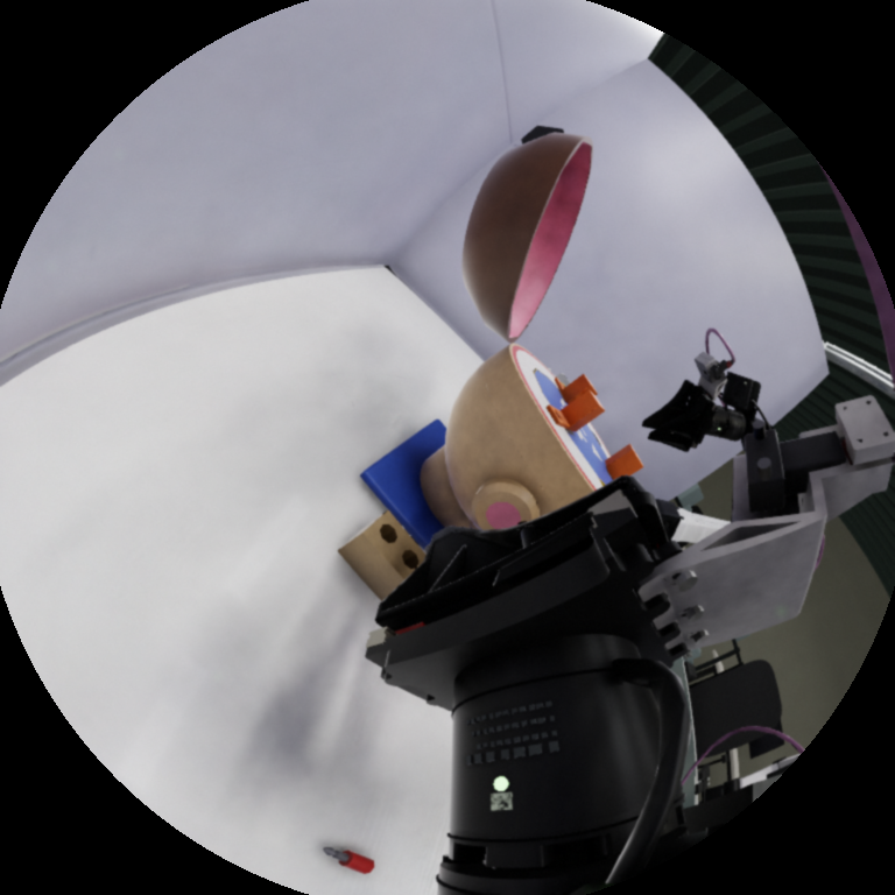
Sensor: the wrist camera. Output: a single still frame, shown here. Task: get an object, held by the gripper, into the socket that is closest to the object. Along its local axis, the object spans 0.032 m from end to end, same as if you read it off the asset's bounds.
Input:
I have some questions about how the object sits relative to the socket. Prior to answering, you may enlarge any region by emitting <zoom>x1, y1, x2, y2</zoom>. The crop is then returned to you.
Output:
<zoom>350, 490, 470, 610</zoom>
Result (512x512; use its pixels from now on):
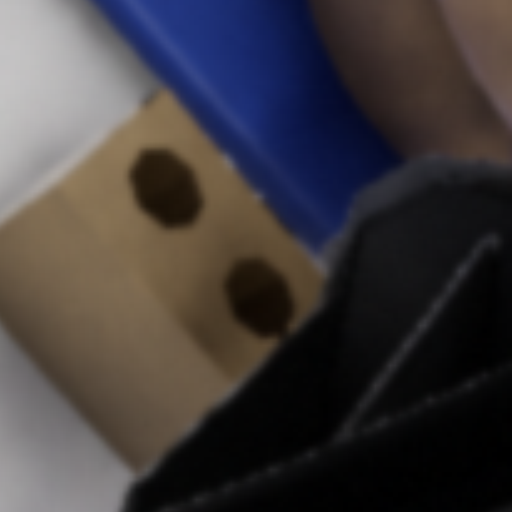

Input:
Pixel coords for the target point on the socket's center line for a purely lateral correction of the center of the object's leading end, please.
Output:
[340, 255]

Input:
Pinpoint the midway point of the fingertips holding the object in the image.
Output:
[488, 188]

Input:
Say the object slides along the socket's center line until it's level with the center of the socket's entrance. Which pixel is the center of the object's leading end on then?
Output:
[243, 301]

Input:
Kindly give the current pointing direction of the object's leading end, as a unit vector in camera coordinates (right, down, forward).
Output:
[-0.71, 0.35, 0.61]

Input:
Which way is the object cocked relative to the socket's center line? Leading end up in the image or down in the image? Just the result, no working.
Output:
up

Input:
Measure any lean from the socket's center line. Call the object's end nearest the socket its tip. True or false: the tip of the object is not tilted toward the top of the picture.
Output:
False

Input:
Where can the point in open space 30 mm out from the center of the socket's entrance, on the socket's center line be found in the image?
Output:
[390, 228]

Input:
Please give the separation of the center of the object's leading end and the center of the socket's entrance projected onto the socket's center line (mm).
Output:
19.1

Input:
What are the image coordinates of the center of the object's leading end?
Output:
[323, 259]

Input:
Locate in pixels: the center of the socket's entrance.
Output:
[260, 297]
